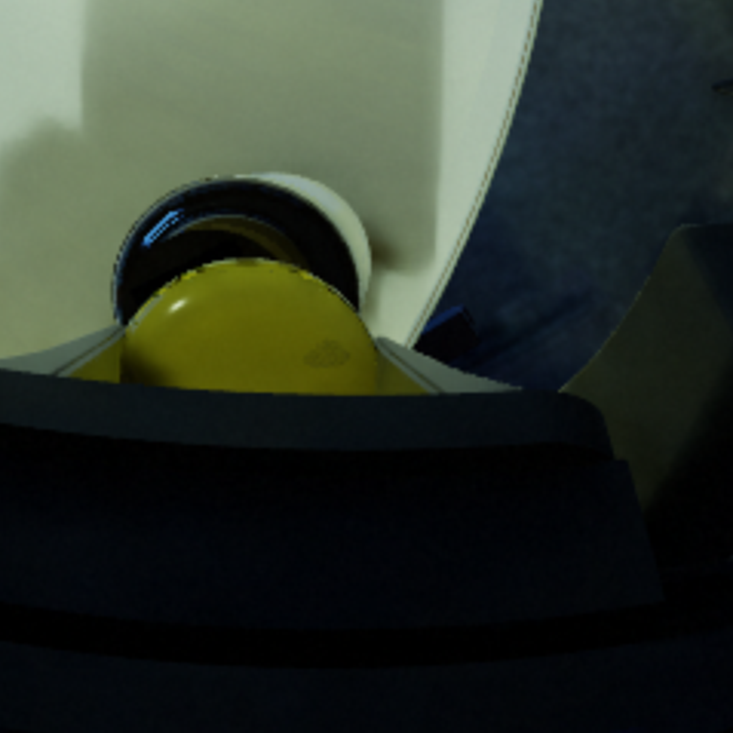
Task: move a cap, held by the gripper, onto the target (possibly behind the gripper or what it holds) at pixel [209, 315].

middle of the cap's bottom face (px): [247, 375]
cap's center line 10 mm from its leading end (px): [247, 388]
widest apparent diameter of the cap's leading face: 249 px
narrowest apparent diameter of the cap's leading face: 228 px
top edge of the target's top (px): [209, 227]

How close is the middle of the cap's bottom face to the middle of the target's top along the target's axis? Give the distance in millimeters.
Unclear when looking along the axis: roughly 0 to 17 mm. A side view would help.
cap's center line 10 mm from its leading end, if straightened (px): [238, 388]

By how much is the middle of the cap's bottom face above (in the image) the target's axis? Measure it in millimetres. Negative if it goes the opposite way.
-8.4

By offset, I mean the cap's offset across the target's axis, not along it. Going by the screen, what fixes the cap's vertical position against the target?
Bring it higher

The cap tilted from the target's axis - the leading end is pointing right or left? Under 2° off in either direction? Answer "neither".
left

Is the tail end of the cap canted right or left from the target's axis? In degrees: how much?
right, 8°
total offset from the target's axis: 11.7 mm
